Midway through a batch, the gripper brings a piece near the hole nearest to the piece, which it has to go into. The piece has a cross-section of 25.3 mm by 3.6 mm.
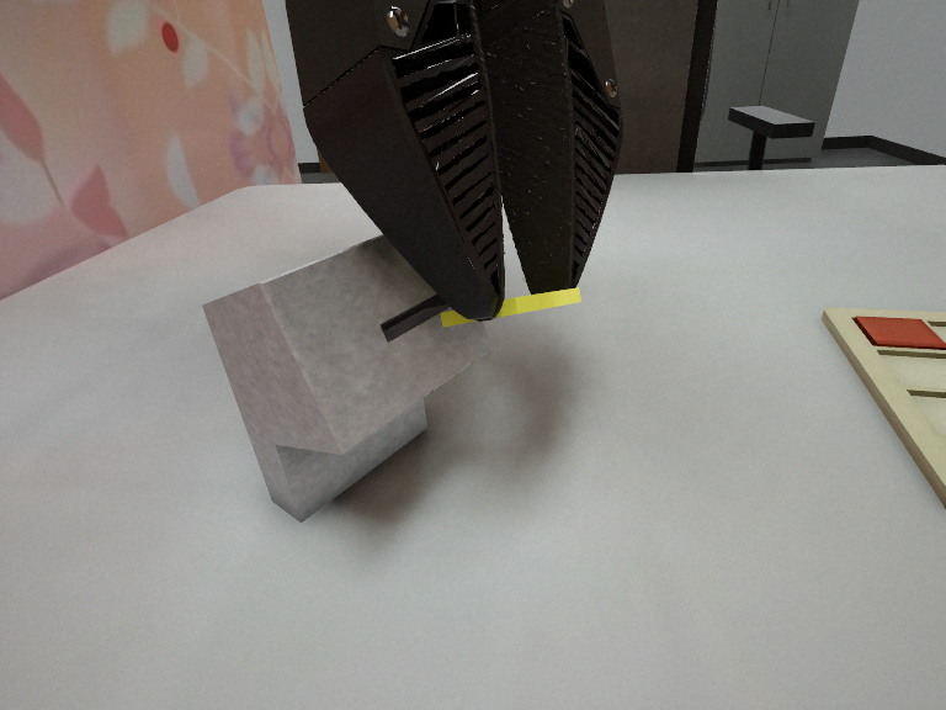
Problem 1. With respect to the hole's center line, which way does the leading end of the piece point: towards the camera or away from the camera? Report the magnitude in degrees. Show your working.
If it were straight, the piece would be seen about 45° from end-on
It's seen about 46° from end-on
Its back end leans 46 - 45 = 1° away from the camera, so its leading end points towards the camera
Final answer: 1 degree towards

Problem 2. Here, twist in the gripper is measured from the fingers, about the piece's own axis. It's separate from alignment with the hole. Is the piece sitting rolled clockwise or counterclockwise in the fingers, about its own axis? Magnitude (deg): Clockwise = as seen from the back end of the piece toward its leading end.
1 degree clockwise

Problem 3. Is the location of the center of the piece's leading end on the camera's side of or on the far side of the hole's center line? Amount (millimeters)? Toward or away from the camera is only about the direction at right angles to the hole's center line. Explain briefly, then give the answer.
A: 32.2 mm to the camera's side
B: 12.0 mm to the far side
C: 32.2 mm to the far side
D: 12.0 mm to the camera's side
Leading end at (475,314), hole at (421,312)
Gap along the axis ≈ 7.4 mm
Pushed straight in, it lands at (456,317)
Its miss has a component of 33.6 px away from the camera
Scale that way ≈ 2.81 px/mm
Offset = 33.6 / 2.81 = 12.0 mm
Final answer: B

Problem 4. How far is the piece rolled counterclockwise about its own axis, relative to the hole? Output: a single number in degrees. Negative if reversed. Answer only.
-16

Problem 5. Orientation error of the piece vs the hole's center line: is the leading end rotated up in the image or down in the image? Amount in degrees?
1 degree down

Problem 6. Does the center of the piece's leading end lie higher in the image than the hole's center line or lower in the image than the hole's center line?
Lower

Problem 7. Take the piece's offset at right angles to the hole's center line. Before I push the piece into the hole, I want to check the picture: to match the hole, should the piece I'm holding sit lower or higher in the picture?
higher

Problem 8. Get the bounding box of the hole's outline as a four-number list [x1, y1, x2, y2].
[379, 286, 458, 343]

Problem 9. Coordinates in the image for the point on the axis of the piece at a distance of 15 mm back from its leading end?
(518,306)

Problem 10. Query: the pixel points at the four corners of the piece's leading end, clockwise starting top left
(439,313), (504,302), (506,315), (441,327)

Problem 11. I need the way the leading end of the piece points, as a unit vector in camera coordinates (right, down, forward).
[-0.70, 0.08, 0.71]

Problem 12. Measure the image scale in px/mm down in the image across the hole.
3.9

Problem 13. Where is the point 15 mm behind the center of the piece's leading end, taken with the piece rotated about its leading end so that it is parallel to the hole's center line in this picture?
(517,307)
